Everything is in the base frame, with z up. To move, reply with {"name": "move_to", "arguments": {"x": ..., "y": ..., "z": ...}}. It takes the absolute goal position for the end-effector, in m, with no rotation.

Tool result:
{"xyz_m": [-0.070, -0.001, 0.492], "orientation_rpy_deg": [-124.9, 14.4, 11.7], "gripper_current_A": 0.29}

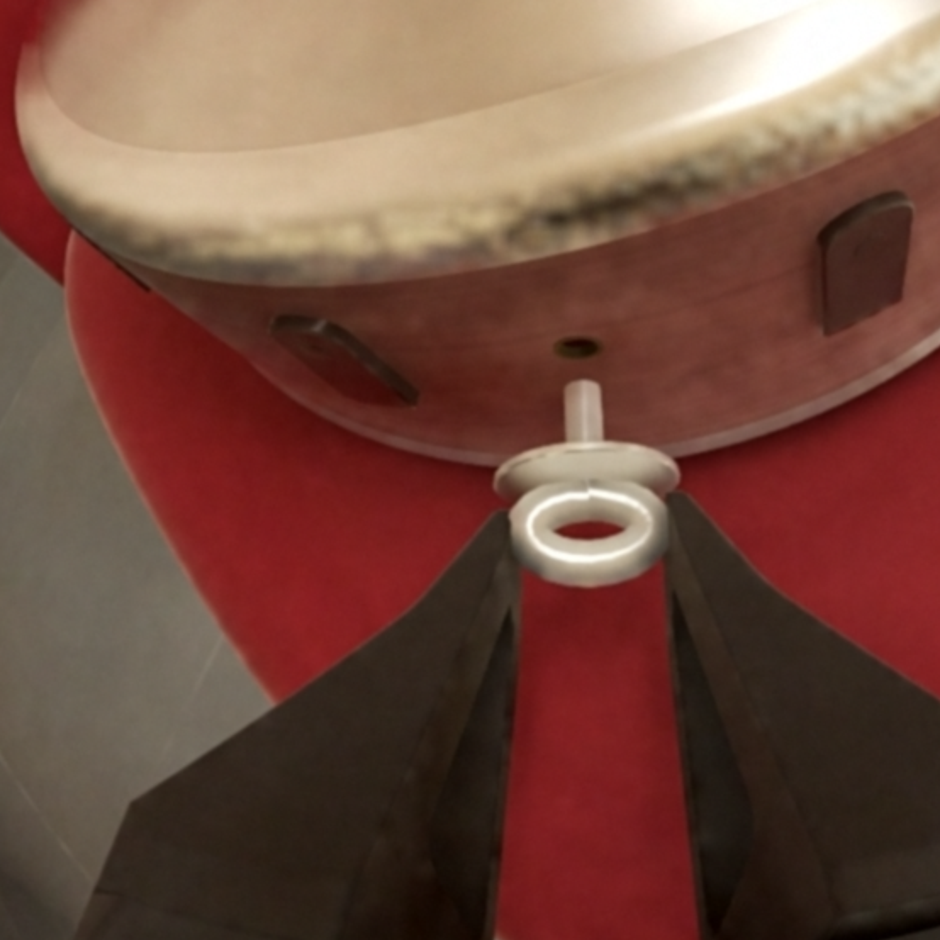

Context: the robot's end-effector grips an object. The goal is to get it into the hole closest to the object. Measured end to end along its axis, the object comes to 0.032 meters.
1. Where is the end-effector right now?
[-0.070, -0.001, 0.492]
